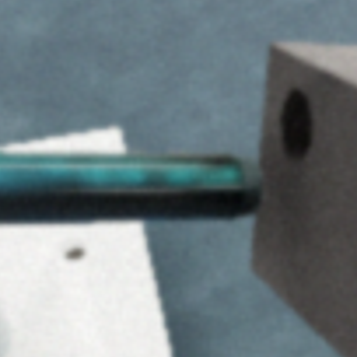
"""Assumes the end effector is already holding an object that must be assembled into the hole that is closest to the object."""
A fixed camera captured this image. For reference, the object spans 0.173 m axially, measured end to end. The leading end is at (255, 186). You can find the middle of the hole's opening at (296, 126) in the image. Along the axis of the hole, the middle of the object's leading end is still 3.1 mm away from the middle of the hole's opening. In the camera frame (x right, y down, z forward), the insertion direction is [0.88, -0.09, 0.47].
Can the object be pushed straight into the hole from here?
No. Shift the object 0.6 cm toward the top of the picture and 0.4 cm toward the viewer. Then push it straight in.

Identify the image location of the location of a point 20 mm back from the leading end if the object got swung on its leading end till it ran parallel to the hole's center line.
(73, 190)

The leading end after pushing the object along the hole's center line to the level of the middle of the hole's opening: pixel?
(281, 185)

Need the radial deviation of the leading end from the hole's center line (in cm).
0.8 cm
